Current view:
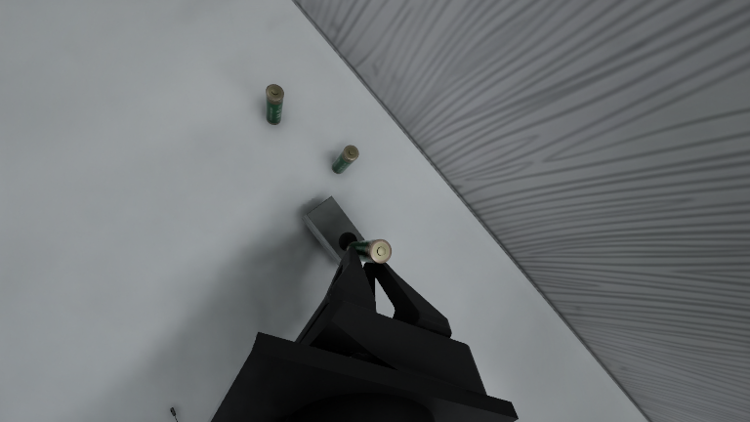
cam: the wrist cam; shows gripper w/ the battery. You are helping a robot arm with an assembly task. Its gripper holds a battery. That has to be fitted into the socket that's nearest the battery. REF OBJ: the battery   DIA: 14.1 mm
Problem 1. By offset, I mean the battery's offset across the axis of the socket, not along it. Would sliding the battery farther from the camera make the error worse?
No

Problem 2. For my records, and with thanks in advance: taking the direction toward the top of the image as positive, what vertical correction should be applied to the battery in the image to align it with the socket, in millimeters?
+7.7 mm

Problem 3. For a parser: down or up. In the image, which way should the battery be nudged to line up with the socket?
up

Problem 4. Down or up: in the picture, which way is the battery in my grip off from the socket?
down
